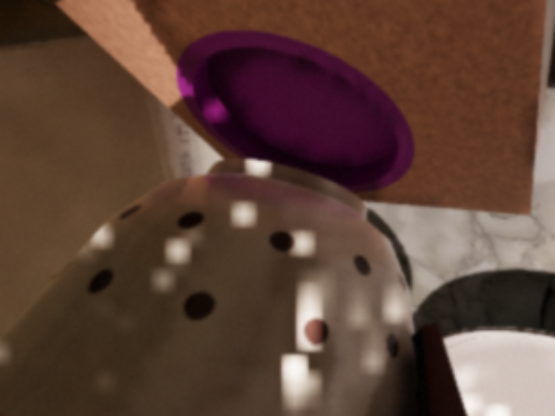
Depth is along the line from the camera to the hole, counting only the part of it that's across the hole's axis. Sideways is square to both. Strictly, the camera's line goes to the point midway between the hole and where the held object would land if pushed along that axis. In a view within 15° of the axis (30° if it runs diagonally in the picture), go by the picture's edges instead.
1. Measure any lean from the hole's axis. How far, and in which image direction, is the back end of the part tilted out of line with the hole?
5° to the right
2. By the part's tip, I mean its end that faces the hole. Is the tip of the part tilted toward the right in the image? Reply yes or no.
no
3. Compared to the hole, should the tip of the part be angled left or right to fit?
Right.
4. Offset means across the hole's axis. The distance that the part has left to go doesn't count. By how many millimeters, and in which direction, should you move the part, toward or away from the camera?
4.2 mm toward the camera
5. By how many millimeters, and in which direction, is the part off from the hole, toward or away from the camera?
4.2 mm away from the camera
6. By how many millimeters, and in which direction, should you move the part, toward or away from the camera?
4.2 mm toward the camera
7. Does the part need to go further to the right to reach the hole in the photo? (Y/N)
N
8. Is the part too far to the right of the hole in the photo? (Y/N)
Y
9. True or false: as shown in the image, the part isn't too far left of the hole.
True
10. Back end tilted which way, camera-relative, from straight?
Away from the camera.
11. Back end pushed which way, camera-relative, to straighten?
Toward the camera.
